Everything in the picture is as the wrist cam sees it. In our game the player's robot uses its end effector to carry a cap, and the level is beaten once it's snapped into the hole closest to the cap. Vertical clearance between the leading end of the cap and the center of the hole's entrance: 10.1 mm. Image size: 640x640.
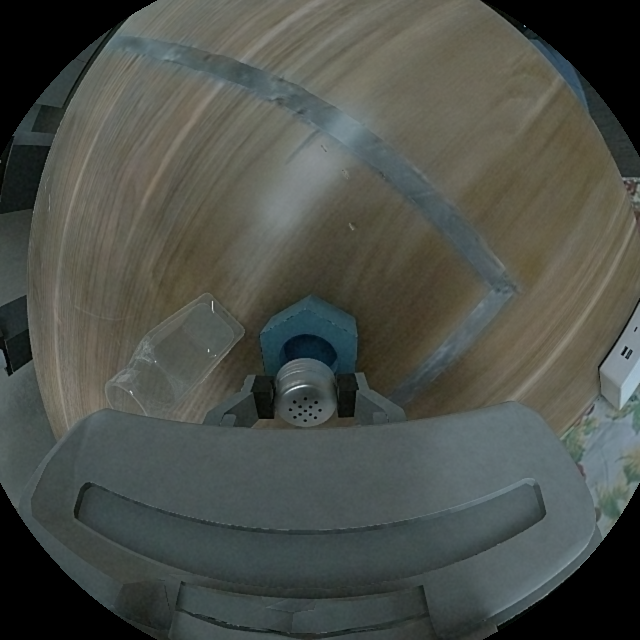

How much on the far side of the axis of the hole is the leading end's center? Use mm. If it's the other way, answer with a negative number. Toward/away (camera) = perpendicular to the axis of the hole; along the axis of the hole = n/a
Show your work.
Leading end at (305, 383), hole at (308, 361)
Gap along the axis ≈ 10.1 mm
Pushed straight in, it lands at (307, 373)
Its miss has a component of 12.3 px away from the camera
Scale that way ≈ 1.44 px/mm
Offset = 12.3 / 1.44 = 8.5 mm
Final answer: 8.5
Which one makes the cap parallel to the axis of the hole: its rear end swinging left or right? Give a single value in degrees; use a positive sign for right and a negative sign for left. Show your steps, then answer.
Leading end at (305, 383)
20 mm back along its center line: (305, 407)
If it were straight, that would be at (300, 407)
The difference has a component of 4.8 px right
At about 2.08 px/mm, that's 4.8 / 2.08 = 2.3 mm
Its rear end leans asin(2.3 / 20) = 7° that way, so its leading end points left
Final answer: -7
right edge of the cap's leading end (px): (334, 388)
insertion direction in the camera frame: [0.08, -0.37, 0.93]
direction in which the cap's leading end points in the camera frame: [-0.04, -0.36, 0.93]
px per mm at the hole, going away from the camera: 1.5
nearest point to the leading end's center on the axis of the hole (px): (305, 370)
